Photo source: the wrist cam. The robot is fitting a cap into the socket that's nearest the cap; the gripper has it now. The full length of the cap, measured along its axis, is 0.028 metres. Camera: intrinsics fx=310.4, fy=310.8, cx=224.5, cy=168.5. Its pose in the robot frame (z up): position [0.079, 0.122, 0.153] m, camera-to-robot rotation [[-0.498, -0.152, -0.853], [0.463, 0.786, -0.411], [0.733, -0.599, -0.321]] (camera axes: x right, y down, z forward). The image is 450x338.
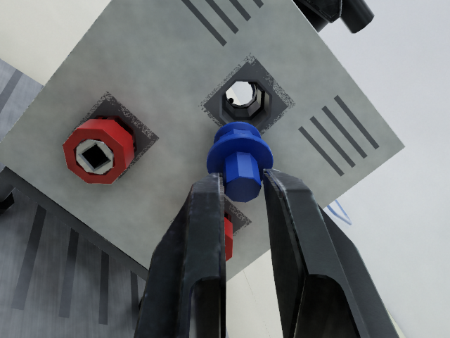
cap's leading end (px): (237, 139)
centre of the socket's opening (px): (245, 105)
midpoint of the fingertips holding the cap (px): (239, 178)
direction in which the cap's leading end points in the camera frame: [-0.04, -0.65, 0.76]
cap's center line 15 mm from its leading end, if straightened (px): (239, 152)
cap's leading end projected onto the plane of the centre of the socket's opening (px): (235, 131)
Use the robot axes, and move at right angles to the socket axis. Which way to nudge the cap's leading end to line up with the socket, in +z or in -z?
+z
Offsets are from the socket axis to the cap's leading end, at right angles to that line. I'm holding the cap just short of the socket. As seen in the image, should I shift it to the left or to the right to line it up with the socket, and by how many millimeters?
To the right, 3.7 mm
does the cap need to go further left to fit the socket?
no
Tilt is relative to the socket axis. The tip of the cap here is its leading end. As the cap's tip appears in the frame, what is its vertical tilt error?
Tip tilted up
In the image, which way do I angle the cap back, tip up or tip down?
Tip down
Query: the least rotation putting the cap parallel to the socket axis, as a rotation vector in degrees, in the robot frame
[8, -7, -13]
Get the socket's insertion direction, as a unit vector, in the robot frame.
[-0.72, -0.70, -0.06]
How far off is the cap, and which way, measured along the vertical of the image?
10.5 mm toward the bottom
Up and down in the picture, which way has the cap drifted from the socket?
Down
